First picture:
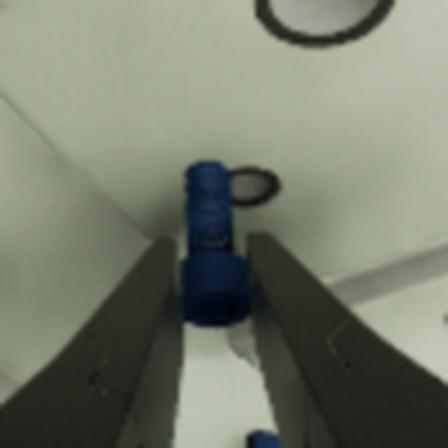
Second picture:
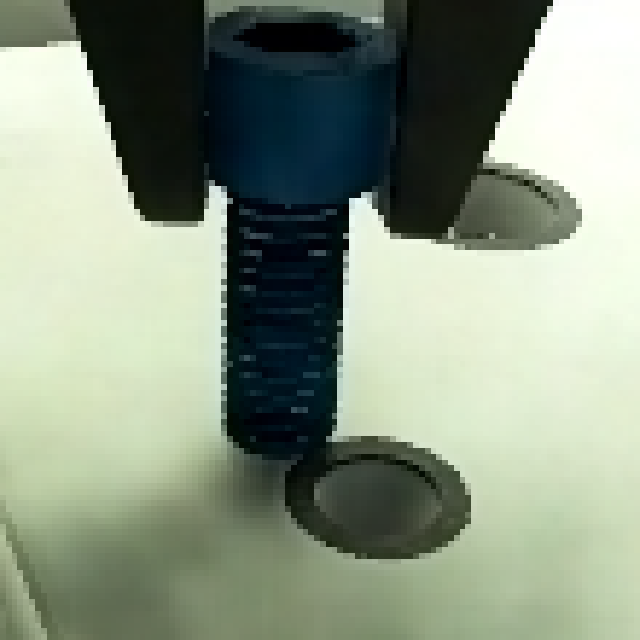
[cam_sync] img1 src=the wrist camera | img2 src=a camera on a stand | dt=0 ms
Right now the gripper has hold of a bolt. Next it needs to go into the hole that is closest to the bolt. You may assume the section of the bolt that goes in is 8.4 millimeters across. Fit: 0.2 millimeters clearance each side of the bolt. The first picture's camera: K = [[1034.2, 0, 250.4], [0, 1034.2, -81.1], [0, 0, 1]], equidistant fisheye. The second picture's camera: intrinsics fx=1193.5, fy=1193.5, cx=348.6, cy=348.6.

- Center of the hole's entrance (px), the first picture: (246, 188)
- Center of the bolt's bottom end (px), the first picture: (207, 173)
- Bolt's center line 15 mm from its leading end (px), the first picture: (212, 242)
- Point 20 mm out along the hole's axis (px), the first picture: (254, 279)
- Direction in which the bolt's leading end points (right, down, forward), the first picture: [-0.08, -0.61, 0.79]
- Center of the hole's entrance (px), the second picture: (378, 493)
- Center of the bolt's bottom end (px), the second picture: (279, 428)
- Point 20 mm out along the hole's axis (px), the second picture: (408, 236)
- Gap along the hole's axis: 0.7 mm
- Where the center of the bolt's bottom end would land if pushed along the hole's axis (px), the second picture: (279, 435)
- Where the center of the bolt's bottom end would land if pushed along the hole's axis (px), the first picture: (207, 170)

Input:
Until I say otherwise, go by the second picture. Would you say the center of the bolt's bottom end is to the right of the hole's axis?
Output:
No

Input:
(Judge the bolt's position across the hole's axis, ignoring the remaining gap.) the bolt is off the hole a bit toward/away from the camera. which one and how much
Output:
away, 5.6 mm

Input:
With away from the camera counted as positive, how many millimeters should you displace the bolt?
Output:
-5.6 mm

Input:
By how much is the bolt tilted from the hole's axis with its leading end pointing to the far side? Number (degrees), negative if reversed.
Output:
-1
